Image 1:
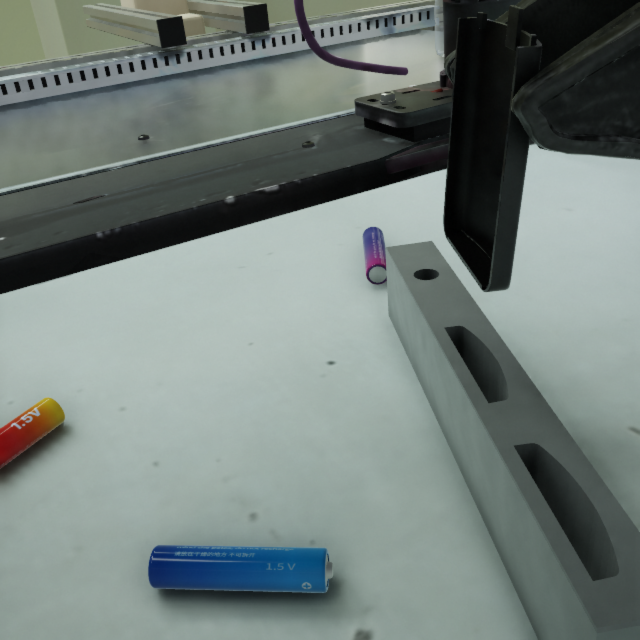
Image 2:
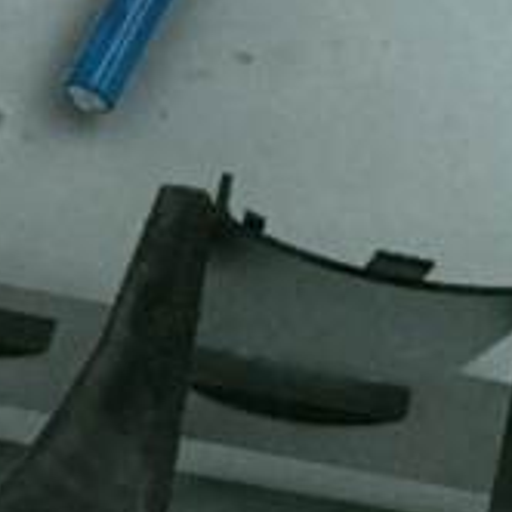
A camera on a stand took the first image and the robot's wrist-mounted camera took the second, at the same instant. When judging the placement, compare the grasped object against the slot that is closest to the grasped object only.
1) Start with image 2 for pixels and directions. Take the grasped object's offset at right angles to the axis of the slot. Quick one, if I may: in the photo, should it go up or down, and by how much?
Down, 0.8 mm

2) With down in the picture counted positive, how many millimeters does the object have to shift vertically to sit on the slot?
0.8 mm

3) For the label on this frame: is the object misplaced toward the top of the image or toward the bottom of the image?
Top

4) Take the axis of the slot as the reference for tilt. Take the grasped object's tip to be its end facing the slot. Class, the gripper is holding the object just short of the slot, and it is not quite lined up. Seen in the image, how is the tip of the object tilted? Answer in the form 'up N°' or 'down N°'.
up 3°

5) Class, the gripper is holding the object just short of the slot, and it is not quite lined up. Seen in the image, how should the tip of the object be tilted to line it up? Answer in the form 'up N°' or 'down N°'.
down 3°

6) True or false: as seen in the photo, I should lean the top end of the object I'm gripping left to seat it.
False

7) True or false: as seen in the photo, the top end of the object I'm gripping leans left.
True
